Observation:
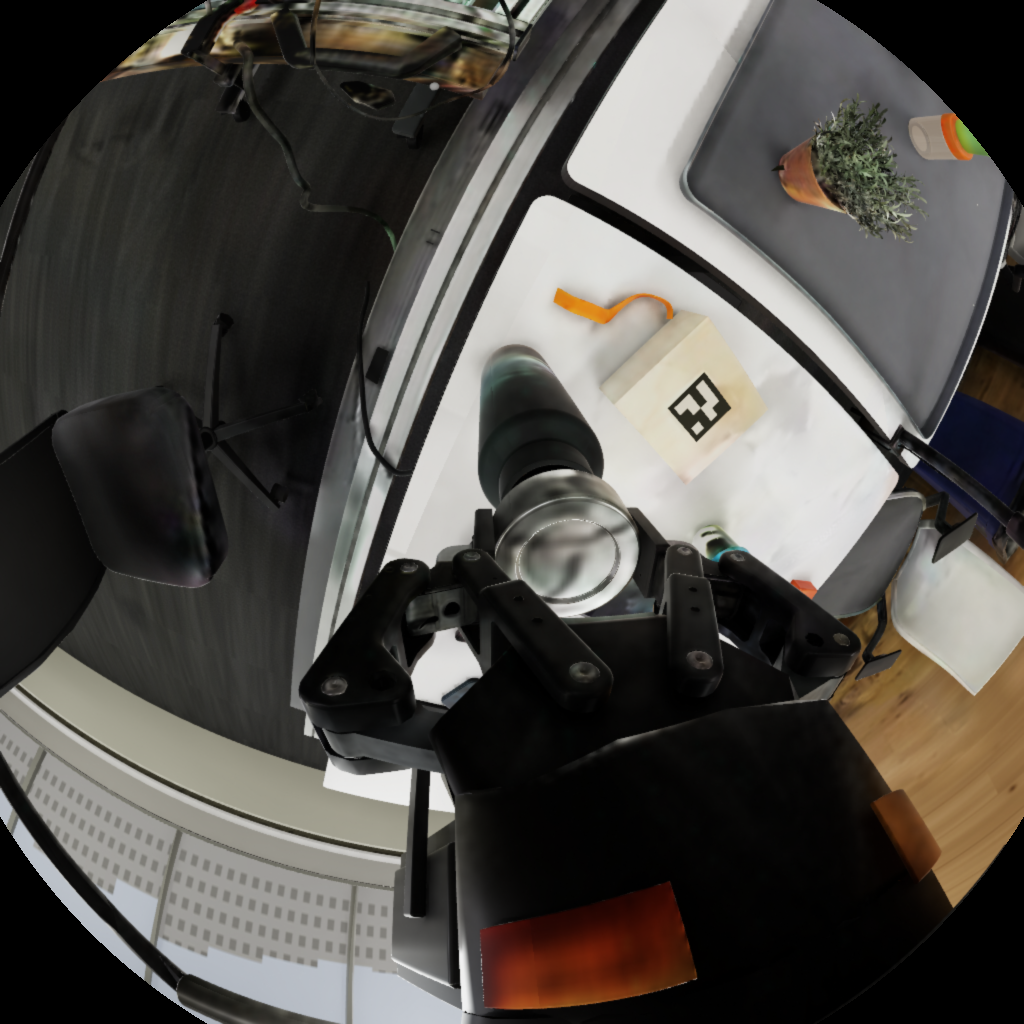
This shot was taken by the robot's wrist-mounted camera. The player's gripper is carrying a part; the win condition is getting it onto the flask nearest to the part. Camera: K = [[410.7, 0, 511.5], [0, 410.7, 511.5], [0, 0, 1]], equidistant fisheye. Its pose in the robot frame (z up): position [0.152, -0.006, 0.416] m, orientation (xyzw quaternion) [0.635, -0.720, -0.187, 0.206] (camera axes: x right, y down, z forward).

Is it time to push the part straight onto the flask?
Not yet. Move the part 5 mm away from the camera. Then guide it straight on.
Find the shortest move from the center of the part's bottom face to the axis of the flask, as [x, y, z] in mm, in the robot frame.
[-5.1, -0.7, 0.0]
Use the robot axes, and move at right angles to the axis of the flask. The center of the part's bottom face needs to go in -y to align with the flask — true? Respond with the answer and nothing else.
yes
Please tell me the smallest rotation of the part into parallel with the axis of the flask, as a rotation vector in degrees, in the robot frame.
[-1, -1, 0]
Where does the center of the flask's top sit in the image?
[551, 505]
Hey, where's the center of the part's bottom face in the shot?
[559, 532]
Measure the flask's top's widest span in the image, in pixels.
102 px
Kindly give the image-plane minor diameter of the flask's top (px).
87 px
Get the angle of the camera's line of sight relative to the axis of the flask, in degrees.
32.5°
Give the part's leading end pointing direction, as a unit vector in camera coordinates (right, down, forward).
[-0.07, -0.51, 0.86]
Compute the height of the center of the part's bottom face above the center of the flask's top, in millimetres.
29 mm
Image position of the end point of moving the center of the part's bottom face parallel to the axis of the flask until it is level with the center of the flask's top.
[549, 496]
